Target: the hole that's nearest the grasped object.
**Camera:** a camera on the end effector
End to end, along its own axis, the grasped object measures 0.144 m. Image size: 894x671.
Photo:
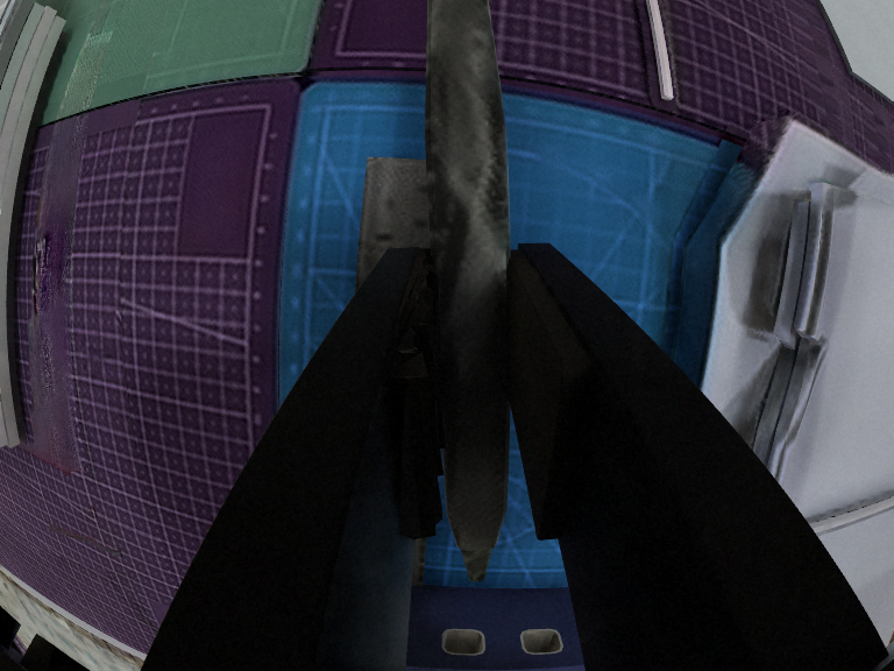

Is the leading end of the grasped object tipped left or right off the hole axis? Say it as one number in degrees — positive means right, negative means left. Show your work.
Leading end at (476, 580)
50 mm back along its center line: (474, 428)
If it were straight, that would be at (503, 415)
The difference has a component of 25.8 px left
At about 4.63 px/mm, that's 25.8 / 4.63 = 5.6 mm
Its rear end leans asin(5.6 / 50) = 6° that way, so its leading end points right
Answer: 6
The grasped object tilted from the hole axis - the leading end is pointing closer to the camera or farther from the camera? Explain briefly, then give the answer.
If it were straight, the grasped object would be seen about 47° from end-on
It's seen about 38° from end-on
Its rear end leans 47 - 38 = 9° closer to the camera, so its leading end points farther from the camera
Answer: farther
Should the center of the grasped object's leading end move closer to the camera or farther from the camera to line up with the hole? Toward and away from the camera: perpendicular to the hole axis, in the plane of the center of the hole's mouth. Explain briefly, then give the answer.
Leading end at (476, 580), hole at (463, 641)
Gap along the axis ≈ 31.7 mm
Pushed straight in, it lands at (463, 646)
Its miss has a component of 4.4 px closer to the camera
Scale that way ≈ 2.27 px/mm
Offset = 4.4 / 2.27 = 1.9 mm
Answer: farther
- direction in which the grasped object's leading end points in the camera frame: [0.05, 0.96, 0.29]
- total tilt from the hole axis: 11°
